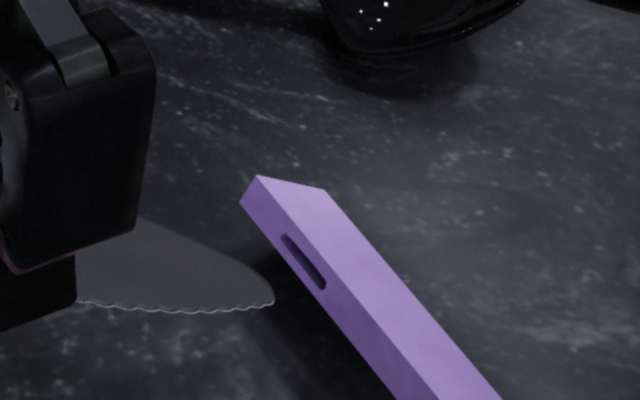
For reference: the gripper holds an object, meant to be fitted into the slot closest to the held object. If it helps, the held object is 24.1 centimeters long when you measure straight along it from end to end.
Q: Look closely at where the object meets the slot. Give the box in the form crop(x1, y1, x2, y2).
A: crop(20, 60, 360, 400)
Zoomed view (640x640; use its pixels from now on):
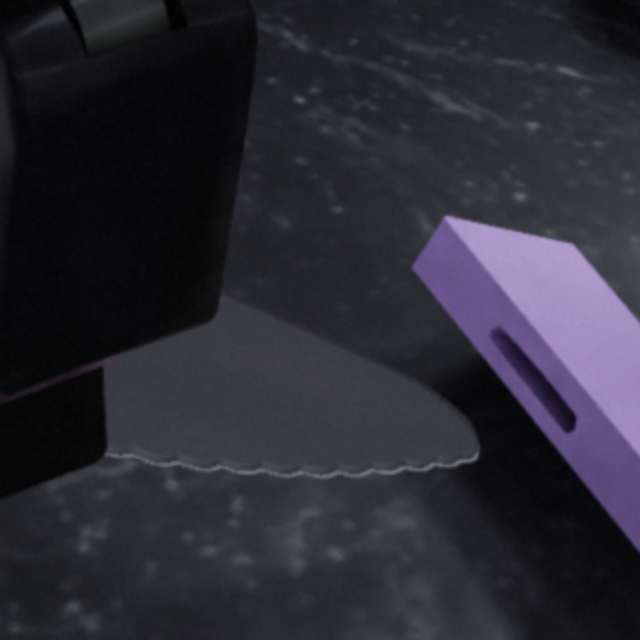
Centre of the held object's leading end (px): [470, 423]
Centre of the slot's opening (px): [533, 377]
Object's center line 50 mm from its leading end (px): [220, 383]
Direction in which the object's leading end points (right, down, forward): [0.68, 0.14, 0.72]
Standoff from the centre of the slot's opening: 8.7 mm
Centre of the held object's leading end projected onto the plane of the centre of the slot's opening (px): [510, 430]
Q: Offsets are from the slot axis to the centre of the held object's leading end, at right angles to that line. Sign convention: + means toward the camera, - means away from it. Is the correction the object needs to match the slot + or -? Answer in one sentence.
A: The correction is +.
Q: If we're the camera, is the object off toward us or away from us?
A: away from us
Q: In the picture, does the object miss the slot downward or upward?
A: It misses downward in the picture.
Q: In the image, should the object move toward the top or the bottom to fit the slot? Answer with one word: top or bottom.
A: top
